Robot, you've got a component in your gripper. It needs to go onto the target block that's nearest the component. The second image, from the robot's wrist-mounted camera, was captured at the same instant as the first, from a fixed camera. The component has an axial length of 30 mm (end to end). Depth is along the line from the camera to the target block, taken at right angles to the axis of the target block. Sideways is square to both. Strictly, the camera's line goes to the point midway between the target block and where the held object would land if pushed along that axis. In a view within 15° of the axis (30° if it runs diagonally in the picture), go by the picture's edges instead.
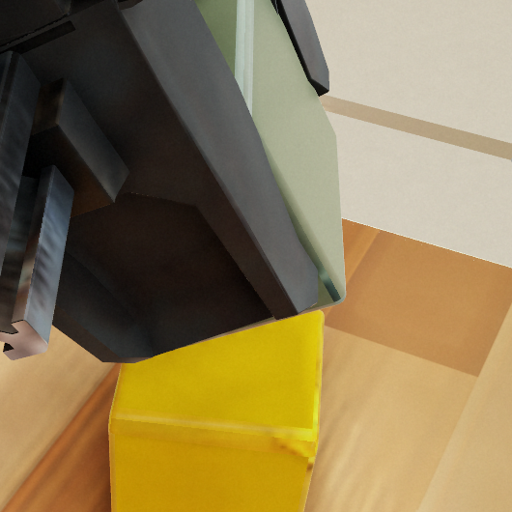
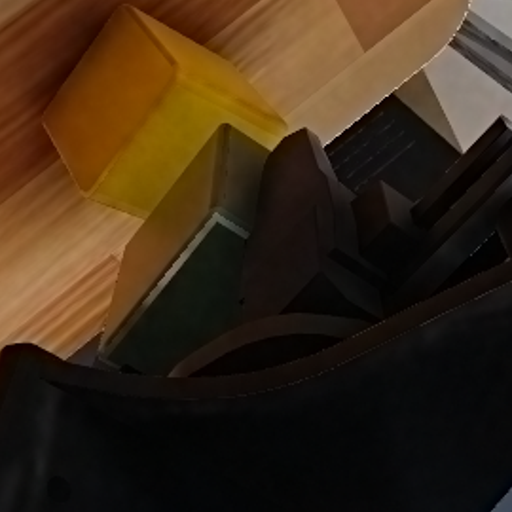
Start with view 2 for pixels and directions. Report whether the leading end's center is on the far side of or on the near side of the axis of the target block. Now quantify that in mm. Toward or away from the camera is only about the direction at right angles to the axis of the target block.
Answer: 0.4 mm to the far side
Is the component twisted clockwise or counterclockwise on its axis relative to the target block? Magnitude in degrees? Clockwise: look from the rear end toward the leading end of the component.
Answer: 2.7° counterclockwise
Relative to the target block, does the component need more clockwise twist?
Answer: Yes.
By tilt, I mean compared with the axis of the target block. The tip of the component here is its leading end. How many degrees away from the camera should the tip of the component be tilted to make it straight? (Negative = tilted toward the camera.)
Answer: -23.0°
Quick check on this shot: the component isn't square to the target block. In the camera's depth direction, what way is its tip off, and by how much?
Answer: Away from the camera, 23.0°
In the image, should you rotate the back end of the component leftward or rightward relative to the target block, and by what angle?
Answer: Rightward, 18.0°
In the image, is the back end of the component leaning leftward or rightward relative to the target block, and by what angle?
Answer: Leftward, 18.0°
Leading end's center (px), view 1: [235, 252]
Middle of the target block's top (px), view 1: [221, 359]
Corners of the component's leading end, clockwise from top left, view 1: [145, 210], [340, 138], [349, 306], [130, 367]
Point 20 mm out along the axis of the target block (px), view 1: [231, 252]
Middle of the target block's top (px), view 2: [194, 165]
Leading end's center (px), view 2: [245, 229]
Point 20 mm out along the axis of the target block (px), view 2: [242, 230]
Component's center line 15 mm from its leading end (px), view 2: [243, 278]
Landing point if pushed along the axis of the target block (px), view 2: [197, 165]
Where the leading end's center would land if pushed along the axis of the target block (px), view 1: [225, 358]
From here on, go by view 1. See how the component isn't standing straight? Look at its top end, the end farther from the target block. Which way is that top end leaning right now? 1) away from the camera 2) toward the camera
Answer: 2
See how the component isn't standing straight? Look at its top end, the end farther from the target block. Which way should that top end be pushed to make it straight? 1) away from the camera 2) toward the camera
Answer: 1
